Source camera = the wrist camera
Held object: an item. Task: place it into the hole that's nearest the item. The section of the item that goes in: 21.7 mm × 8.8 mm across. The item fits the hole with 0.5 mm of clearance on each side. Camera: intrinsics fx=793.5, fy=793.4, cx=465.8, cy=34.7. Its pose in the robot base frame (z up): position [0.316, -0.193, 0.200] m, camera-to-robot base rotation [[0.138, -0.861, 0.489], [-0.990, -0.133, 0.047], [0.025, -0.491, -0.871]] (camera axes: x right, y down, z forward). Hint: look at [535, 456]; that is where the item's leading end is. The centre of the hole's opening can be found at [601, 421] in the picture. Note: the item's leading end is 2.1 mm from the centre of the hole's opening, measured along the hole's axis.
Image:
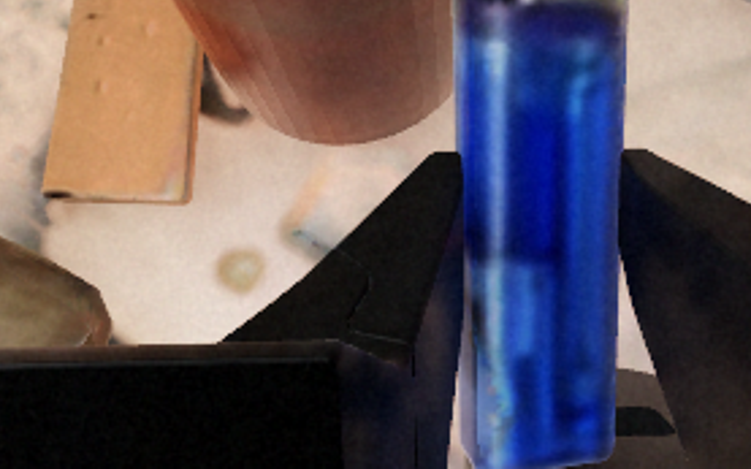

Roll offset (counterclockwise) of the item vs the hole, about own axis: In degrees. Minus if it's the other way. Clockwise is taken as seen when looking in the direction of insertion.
11

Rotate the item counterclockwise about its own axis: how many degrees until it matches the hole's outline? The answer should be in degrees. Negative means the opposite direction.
-11

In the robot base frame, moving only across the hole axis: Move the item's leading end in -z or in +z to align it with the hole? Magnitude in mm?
-z, 12 mm

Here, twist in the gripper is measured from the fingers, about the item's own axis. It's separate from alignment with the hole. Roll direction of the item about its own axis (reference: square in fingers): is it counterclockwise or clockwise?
Counterclockwise

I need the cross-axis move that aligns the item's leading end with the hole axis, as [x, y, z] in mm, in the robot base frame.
[8.8, -11.1, -12.3]

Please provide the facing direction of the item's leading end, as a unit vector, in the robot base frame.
[-0.78, -0.13, -0.62]

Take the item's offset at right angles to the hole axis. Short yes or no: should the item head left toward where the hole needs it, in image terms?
No

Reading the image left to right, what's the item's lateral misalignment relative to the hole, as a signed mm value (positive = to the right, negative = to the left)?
-10 mm

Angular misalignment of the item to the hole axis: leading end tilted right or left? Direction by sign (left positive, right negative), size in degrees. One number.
1

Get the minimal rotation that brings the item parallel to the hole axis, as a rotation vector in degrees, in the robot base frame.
[-1, 9, 0]

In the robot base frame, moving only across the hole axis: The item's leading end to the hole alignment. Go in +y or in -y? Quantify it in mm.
-y, 11 mm

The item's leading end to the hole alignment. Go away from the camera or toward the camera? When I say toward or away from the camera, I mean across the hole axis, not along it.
Away

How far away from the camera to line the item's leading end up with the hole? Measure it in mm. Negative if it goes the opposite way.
16

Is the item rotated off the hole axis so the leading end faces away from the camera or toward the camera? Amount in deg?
Away, 9°

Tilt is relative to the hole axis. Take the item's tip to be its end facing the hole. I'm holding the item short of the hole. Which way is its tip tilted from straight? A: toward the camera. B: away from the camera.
B
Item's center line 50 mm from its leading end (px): [538, 122]
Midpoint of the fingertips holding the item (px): [528, 186]
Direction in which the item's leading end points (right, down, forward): [0.01, 0.99, 0.15]
